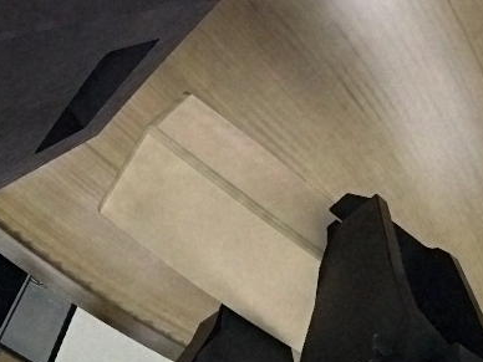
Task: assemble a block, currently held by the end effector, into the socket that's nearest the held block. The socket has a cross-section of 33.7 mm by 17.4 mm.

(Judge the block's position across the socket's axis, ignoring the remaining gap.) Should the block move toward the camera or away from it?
away

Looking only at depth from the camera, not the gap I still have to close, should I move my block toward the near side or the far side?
Toward the far side.

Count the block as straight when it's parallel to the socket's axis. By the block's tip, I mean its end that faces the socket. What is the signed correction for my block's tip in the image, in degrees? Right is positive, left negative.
13°

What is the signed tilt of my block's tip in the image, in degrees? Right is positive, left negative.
-13°
